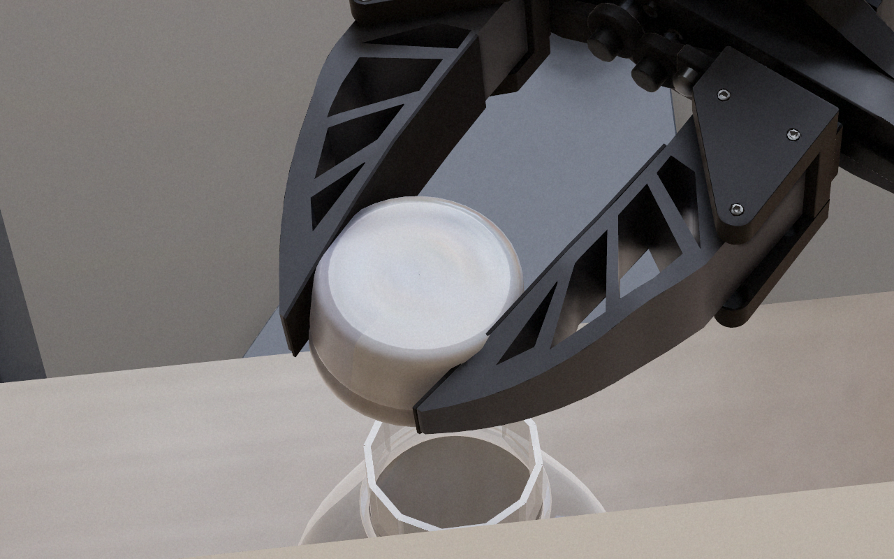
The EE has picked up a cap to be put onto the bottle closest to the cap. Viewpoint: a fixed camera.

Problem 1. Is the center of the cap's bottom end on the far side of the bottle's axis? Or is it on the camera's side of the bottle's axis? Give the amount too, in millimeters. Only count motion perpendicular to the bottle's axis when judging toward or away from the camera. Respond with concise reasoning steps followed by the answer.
Bottom at [416, 338], bottle at [453, 454]
Gap along the axis ≈ 27.0 mm
Pushed straight on, it lands at [420, 408]
Its miss has a component of 47.5 px away from the camera
Scale that way ≈ 4.43 px/mm
Offset = 47.5 / 4.43 = 10.7 mm
=> 10.7 mm to the far side
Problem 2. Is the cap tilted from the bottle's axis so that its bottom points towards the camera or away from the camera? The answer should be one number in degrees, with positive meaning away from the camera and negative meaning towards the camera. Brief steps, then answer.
If it were straight, the cap would be seen about 31° from end-on
It's seen about 35° from end-on
Its top leans 35 - 31 = 4° away from the camera, so its bottom points towards the camera
=> -4
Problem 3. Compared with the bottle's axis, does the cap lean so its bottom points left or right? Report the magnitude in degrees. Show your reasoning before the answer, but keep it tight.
Bottom at [416, 338]
20 mm back along its center line: [419, 276]
If it were straight, that would be at [413, 282]
The difference has a component of 5.7 px right
At about 5.43 px/mm, that's 5.7 / 5.43 = 1.0 mm
Its top leans asin(1.0 / 20) = 3° that way, so its bottom points left
=> 3° left
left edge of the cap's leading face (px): [308, 339]
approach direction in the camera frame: [0.02, 0.53, 0.85]
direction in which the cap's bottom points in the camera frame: [-0.03, 0.59, 0.81]
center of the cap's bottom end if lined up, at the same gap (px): [451, 386]
